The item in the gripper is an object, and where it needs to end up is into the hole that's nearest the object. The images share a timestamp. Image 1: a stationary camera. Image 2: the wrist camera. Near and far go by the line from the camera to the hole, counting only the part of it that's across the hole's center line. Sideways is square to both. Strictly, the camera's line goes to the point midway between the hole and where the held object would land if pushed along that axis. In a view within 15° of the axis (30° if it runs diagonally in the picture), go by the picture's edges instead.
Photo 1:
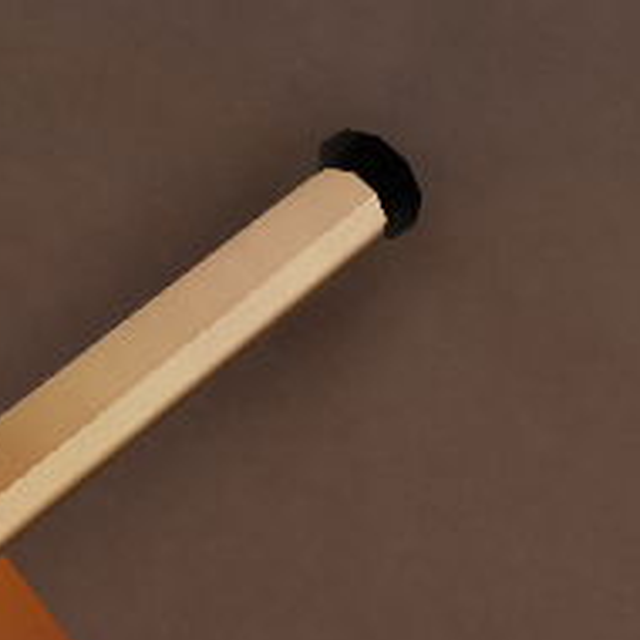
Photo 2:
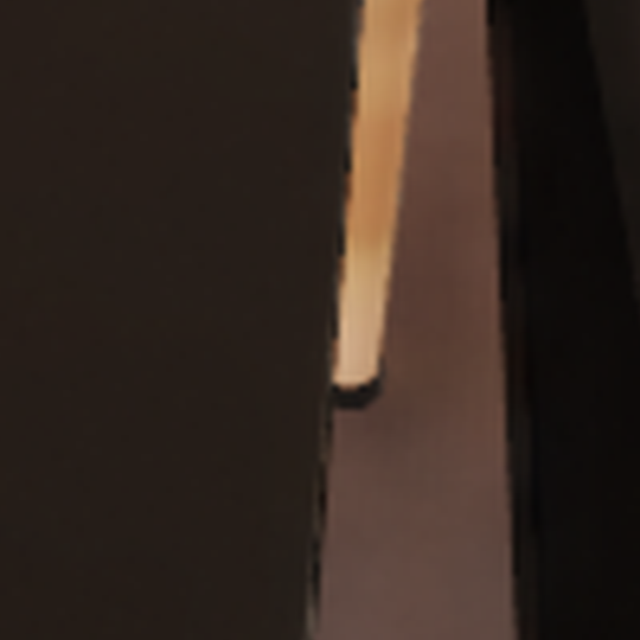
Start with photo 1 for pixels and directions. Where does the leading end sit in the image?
(344, 211)

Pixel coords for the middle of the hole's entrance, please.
(368, 184)

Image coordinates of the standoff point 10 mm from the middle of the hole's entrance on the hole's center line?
(233, 301)

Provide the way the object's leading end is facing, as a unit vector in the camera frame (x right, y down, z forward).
[0.40, -0.40, 0.83]

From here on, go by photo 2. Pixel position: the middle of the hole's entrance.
(348, 373)

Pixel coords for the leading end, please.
(351, 357)

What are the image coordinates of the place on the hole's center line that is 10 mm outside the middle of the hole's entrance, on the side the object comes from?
(356, 309)

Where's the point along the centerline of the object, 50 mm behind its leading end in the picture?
(379, 30)

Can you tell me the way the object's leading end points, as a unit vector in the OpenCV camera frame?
[0.01, 0.56, 0.83]

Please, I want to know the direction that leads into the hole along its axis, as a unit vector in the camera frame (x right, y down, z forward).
[-0.01, 0.61, 0.79]

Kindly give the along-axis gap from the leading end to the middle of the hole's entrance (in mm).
1.8 mm

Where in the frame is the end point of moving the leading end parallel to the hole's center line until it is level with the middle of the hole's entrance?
(349, 368)

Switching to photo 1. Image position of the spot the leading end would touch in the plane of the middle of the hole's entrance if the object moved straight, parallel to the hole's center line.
(367, 191)

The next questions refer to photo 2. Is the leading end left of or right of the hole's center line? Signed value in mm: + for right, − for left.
0.1

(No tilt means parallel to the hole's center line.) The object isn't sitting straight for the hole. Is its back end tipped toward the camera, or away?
Toward

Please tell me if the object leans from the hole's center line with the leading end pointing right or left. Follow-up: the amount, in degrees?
Right, 0.7°

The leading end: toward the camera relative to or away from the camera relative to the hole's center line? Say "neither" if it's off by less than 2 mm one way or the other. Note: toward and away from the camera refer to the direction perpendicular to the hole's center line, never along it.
neither

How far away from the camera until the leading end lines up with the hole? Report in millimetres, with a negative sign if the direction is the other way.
-0.4

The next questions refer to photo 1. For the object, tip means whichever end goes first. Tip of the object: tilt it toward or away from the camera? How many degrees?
Toward, 3.0°
